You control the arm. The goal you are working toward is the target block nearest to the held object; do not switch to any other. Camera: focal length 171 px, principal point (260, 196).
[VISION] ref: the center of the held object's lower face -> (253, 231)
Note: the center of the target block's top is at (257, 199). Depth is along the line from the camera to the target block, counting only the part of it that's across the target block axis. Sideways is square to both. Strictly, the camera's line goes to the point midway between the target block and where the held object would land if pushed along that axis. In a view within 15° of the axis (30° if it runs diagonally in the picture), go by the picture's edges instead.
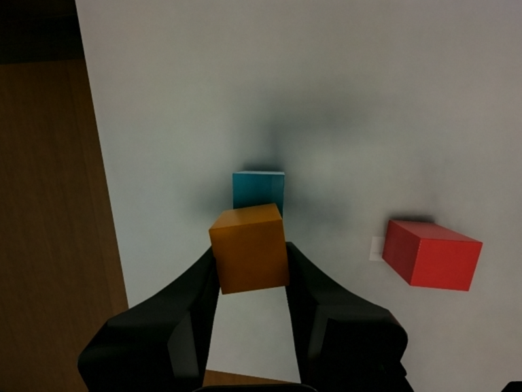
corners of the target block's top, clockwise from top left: (231, 172), (285, 174), (282, 225), (232, 222)
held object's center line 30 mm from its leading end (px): (251, 250)
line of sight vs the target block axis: 14.7°
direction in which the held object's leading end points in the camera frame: [-0.01, -0.17, 0.98]
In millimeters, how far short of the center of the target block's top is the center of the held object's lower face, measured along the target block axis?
Unclear from nearly end-on: about 0 to 9 mm. A look from the side would settle it.
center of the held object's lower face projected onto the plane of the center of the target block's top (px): (254, 228)
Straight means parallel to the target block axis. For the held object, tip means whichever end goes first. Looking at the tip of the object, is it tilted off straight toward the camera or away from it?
Away
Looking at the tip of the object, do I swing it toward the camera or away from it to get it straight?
Toward
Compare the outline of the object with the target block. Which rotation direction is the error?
Counterclockwise
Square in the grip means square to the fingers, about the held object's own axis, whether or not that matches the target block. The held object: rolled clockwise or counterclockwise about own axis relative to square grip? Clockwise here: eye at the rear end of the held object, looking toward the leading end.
counterclockwise
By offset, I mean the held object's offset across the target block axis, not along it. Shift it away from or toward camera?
Toward
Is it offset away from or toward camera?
Away
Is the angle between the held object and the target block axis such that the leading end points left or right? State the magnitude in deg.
left, 6.4°
